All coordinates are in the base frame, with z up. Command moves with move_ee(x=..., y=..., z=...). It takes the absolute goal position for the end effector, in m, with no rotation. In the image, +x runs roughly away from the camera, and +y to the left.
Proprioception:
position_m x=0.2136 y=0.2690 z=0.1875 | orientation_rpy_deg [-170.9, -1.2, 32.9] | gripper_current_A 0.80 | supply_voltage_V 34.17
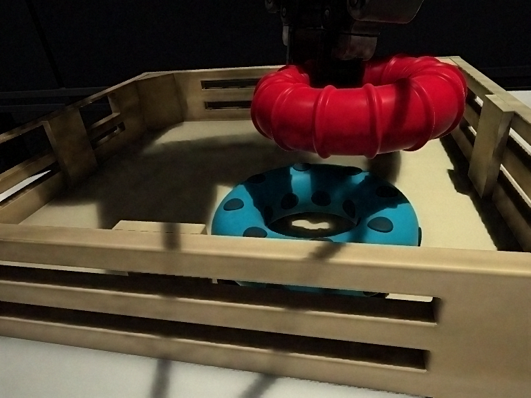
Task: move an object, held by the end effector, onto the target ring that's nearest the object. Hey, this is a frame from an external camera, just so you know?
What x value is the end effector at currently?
0.2136 m
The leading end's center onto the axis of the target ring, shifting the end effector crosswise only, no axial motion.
move_ee(x=0.1855, y=0.2889, z=0.1875)
